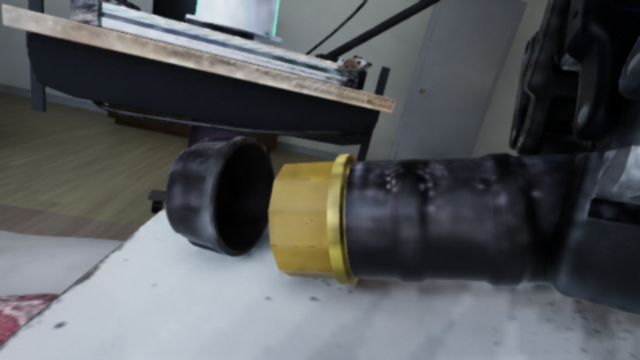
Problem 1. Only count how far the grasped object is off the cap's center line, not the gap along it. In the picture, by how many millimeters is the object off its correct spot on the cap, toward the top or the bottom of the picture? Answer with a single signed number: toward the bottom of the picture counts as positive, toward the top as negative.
+6.4 mm
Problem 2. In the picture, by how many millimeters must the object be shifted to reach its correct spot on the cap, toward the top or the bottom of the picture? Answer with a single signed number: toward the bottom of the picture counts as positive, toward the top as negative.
-6.4 mm
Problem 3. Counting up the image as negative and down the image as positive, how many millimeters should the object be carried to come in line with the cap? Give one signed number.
-6.4 mm
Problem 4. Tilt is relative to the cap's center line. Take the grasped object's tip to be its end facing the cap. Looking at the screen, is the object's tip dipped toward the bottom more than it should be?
Yes
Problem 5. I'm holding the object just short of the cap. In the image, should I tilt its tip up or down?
Up
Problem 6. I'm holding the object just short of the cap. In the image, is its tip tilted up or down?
Down
